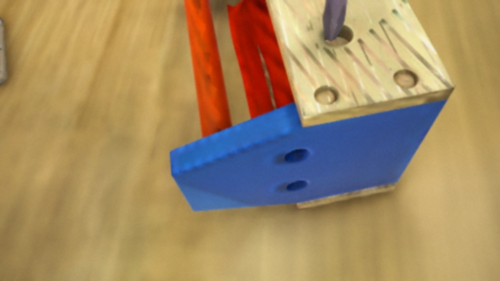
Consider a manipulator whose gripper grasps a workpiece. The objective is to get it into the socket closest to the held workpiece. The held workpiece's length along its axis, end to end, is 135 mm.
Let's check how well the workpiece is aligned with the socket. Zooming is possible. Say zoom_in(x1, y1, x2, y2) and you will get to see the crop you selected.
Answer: zoom_in(290, 0, 390, 100)
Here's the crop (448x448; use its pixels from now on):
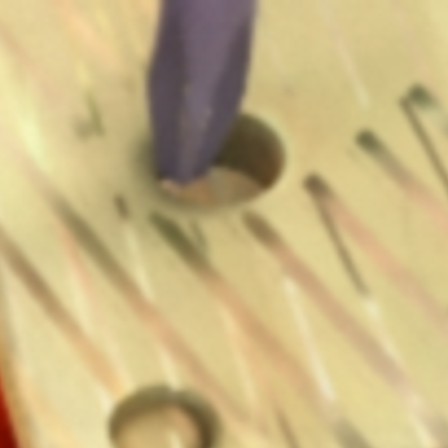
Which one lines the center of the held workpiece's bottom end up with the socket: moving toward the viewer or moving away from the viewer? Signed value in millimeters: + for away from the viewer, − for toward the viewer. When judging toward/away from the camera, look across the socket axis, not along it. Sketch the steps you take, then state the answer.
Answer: Lower end at (181, 175), socket at (217, 155)
Gap along the axis ≈ 2.8 mm
Pushed straight in, it lands at (179, 193)
Its miss has a component of 41.7 px toward the viewer
Scale that way ≈ 6.64 px/mm
Offset = 41.7 / 6.64 = 6.3 mm
Answer: +6.3
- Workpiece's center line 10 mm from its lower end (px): (193, 101)
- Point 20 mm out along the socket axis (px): (239, 11)
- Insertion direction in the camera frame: [0.09, 0.50, 0.86]
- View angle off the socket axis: 45 degrees
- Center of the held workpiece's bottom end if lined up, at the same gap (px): (220, 136)
